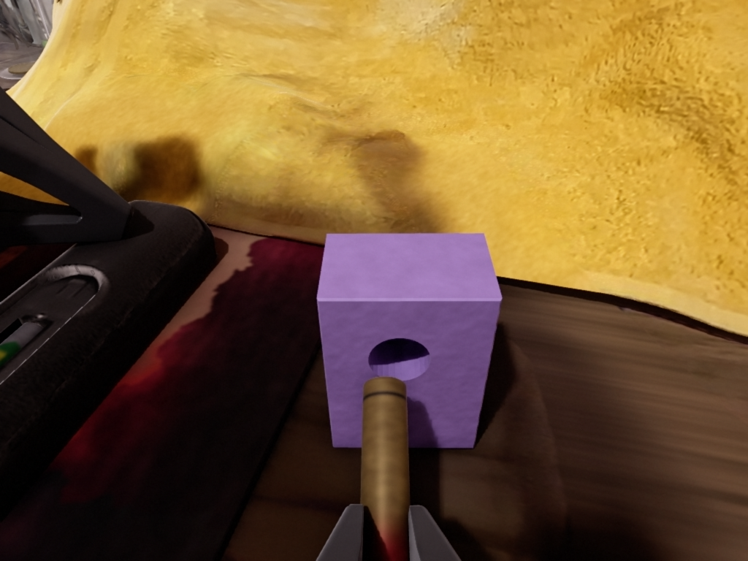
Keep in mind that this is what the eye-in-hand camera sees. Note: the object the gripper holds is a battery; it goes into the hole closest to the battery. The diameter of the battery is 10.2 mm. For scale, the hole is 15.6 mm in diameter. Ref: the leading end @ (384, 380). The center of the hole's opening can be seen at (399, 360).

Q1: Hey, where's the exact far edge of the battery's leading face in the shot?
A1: (385, 389)

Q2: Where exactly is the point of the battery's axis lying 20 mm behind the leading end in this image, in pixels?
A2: (385, 465)

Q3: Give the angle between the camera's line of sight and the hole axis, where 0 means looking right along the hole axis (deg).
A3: 47

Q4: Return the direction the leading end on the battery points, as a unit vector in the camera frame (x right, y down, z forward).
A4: [0.01, -0.81, 0.59]

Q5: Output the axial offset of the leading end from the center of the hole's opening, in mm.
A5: 7.4

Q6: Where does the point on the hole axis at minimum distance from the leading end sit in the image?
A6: (400, 383)

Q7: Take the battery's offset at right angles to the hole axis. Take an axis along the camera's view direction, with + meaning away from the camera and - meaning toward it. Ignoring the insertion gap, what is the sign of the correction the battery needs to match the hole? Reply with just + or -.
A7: +

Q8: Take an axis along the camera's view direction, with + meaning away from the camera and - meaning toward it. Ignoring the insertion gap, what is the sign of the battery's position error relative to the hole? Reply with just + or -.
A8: -

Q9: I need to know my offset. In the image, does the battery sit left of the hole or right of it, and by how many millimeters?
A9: Left of it, 3.7 mm

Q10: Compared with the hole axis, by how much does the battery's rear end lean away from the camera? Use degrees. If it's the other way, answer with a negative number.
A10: 15
